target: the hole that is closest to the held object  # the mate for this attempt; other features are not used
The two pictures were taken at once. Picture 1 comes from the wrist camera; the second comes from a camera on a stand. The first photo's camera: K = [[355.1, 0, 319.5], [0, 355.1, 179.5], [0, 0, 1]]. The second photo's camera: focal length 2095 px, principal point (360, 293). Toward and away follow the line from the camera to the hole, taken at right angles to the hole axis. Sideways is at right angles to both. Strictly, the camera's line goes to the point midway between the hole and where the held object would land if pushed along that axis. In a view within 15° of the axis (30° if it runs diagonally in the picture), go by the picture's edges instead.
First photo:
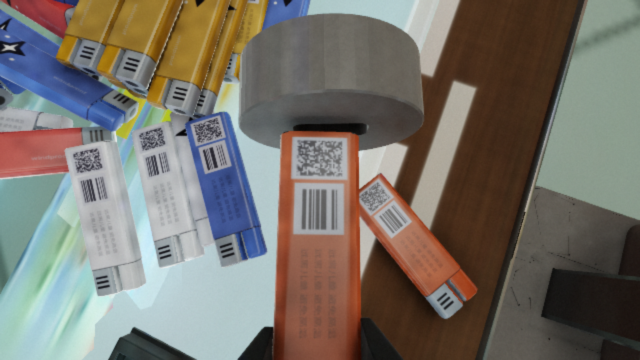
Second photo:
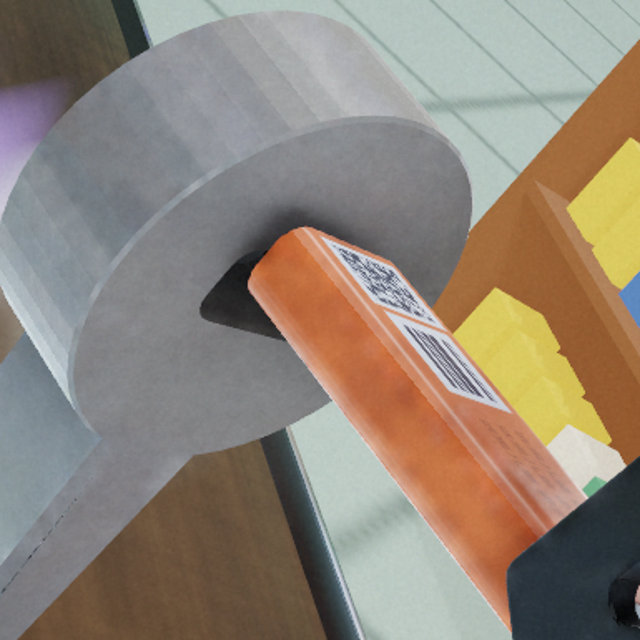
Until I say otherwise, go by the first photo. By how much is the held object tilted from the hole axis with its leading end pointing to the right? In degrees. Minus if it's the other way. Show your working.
Leading end at (319, 137)
50 mm back along its center line: (317, 297)
If it were straight, that would be at (321, 296)
The difference has a component of 4.1 px to the left
At about 3.35 px/mm, that's 4.1 / 3.35 = 1.2 mm
Its back end leans asin(1.2 / 50) = 1° that way, so its leading end points to the right
So: +1

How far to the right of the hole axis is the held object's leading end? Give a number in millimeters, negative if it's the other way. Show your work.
Leading end at (319, 137), hole at (330, 130)
Gap along the axis ≈ 5.4 mm
Pushed straight in, it lands at (319, 121)
Its miss has a component of 11.1 px to the left
Scale that way ≈ 2.92 px/mm
Offset = 11.1 / 2.92 = 3.8 mm
So: -3.8

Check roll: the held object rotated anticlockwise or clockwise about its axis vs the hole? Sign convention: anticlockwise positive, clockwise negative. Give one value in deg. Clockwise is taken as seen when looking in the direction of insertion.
-3

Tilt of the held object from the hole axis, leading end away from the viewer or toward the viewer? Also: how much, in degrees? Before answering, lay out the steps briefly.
If it were straight, the held object would be seen about 72° from end-on
It's seen about 70° from end-on
Its back end leans 72 - 70 = 2° toward the viewer, so its leading end points away from the viewer
So: Away, 2°

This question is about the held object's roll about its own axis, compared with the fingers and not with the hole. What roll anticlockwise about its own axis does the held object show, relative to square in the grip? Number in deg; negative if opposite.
-2

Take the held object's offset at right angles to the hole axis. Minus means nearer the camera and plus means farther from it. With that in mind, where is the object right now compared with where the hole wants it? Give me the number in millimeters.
-8.6 mm

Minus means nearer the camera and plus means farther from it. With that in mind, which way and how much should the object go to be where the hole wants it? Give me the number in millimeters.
+8.6 mm
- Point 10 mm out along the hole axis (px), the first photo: (331, 157)
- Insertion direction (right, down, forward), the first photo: [-0.01, -0.98, 0.19]
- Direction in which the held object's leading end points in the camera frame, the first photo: [0.01, -0.97, 0.23]
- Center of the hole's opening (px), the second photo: (280, 298)
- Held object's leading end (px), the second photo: (321, 274)
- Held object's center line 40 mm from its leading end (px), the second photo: (486, 481)
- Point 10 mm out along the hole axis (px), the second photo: (316, 348)
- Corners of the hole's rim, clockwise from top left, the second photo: (249, 244), (366, 281), (308, 347), (188, 316)
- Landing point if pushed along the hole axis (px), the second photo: (301, 248)

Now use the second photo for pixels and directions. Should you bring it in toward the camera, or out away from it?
Out away from it

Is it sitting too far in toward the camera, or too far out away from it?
Too far in toward the camera

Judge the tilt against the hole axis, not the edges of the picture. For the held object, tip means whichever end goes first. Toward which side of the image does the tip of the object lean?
Left

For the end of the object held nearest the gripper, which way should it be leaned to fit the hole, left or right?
left
